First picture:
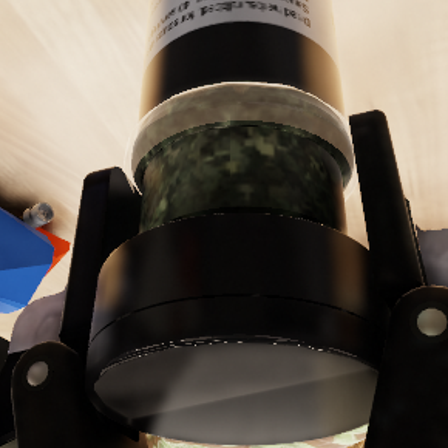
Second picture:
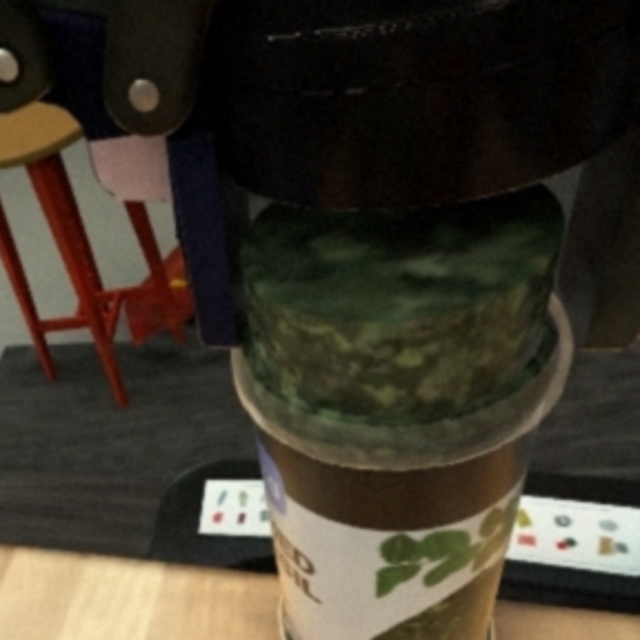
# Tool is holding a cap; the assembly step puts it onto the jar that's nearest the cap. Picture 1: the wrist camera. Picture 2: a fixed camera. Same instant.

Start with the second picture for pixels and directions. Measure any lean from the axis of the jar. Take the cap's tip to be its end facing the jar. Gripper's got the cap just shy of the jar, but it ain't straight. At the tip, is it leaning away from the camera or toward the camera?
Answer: Toward

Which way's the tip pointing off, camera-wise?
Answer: Toward the camera.

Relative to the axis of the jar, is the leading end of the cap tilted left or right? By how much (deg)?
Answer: 1 degree left

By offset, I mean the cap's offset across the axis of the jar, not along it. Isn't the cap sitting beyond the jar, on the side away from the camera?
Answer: Yes
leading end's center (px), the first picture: (241, 294)
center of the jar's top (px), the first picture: (243, 261)
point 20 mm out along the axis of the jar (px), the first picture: (244, 360)
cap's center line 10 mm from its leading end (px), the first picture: (241, 347)
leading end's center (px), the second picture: (406, 126)
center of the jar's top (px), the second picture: (388, 229)
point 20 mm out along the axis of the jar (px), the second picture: (390, 86)
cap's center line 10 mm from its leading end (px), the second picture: (411, 47)
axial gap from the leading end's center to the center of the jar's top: 10.7 mm
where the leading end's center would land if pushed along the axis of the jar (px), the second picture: (404, 196)
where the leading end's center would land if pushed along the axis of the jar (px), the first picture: (240, 240)
